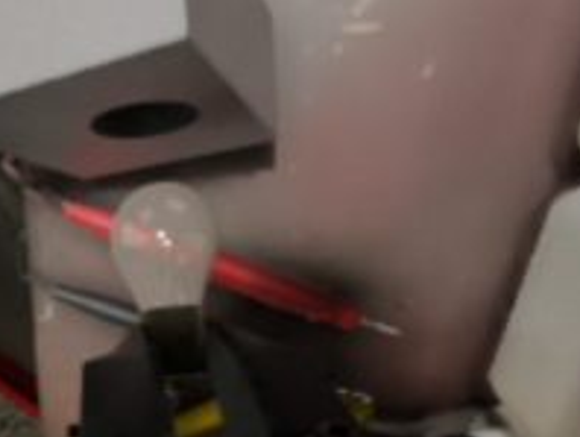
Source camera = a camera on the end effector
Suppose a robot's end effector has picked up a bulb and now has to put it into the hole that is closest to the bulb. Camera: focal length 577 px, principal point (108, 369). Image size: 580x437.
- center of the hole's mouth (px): (144, 121)
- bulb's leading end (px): (159, 185)
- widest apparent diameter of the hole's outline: 111 px
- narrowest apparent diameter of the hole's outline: 35 px
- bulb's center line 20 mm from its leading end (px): (167, 270)
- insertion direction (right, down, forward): [-0.09, -0.99, -0.11]
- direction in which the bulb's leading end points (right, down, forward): [-0.09, -1.00, 0.03]
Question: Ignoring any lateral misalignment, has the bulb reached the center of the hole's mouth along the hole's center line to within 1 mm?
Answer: no
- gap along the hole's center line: 15.0 mm
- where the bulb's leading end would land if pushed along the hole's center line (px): (154, 118)
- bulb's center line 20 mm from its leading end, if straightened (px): (166, 272)
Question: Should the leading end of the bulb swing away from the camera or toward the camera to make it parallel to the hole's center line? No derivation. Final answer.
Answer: toward
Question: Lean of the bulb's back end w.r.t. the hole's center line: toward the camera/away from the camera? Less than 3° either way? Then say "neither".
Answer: toward
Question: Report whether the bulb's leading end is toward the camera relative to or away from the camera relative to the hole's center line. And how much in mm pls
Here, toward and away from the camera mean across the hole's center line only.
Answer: 1.1 mm toward
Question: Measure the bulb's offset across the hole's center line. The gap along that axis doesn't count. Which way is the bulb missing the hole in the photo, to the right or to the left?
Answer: It's missing it to the right.
